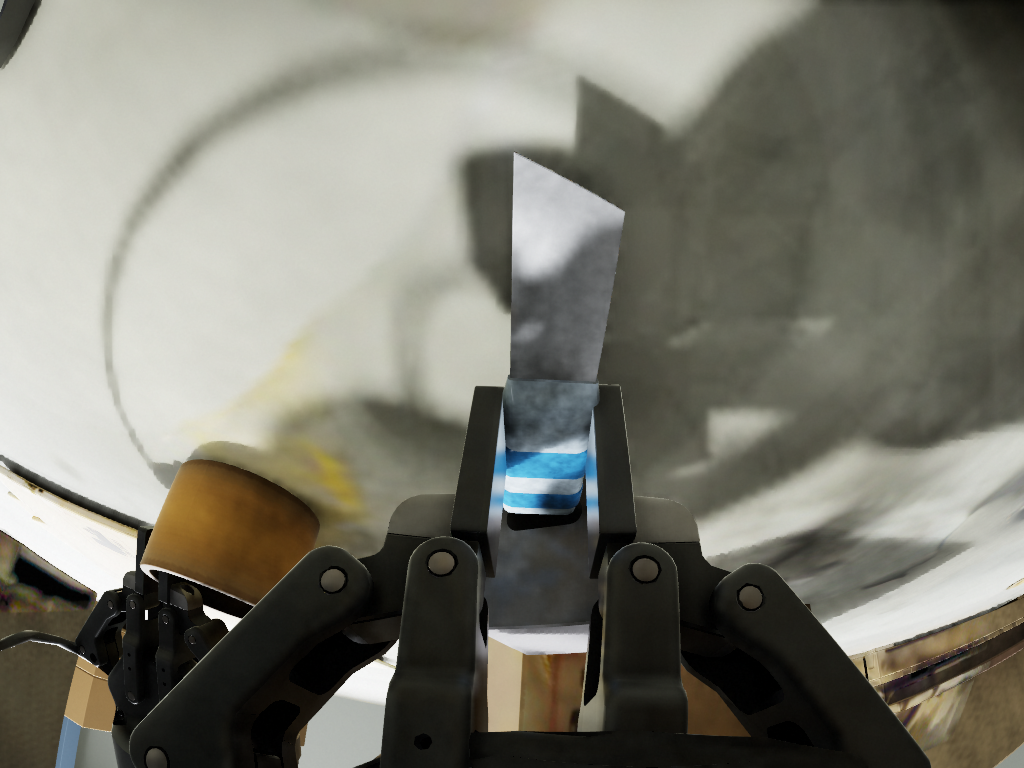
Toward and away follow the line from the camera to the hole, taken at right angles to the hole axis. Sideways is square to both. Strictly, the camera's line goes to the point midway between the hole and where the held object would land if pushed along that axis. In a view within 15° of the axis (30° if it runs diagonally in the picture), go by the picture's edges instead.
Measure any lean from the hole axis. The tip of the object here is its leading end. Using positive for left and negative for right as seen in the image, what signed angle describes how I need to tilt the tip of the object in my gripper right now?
-19°
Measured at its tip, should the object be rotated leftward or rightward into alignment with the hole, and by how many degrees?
Rightward, 19°
